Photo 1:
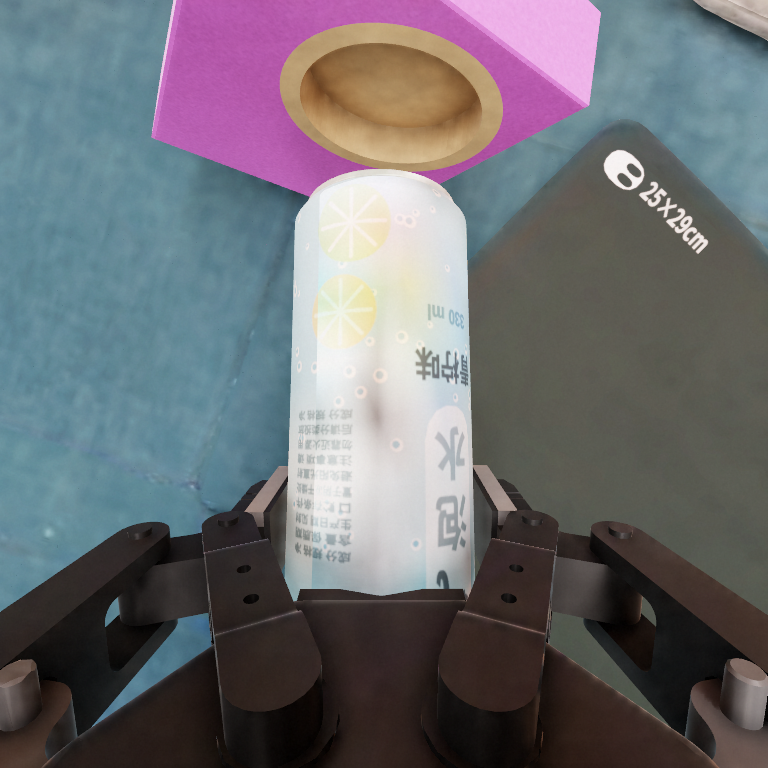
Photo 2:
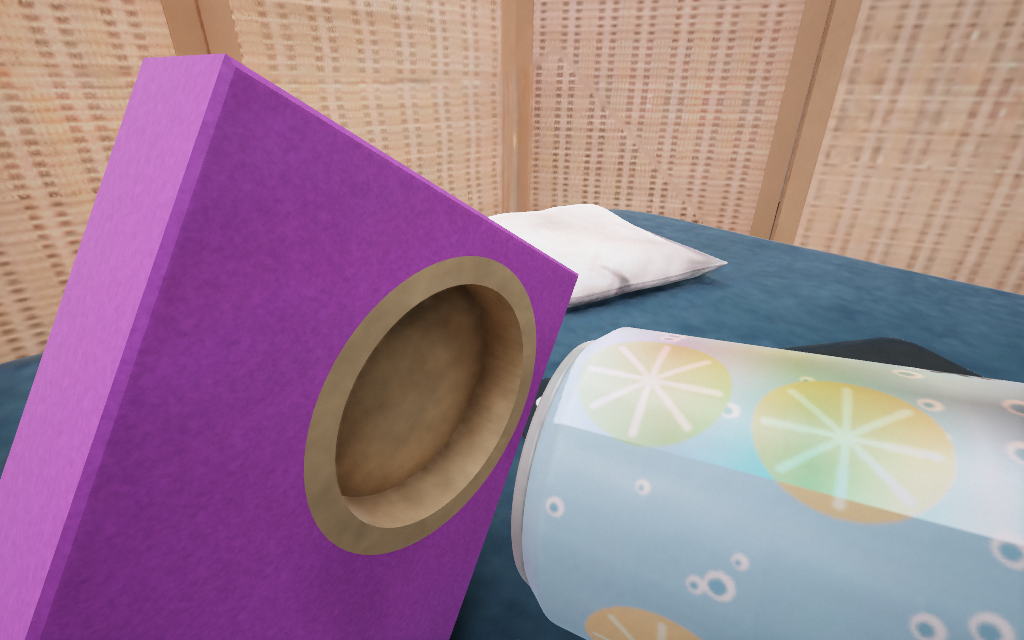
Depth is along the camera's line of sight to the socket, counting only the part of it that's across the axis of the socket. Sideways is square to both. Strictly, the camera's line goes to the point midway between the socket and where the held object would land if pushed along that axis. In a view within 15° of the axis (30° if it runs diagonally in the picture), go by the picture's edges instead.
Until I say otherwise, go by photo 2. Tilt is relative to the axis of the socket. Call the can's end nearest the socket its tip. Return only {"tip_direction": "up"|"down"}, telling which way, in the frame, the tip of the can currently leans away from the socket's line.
{"tip_direction": "down"}

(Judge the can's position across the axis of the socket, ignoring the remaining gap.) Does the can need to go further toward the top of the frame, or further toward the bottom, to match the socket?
Further toward the bottom

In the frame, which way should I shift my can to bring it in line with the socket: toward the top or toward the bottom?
bottom

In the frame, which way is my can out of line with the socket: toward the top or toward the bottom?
top
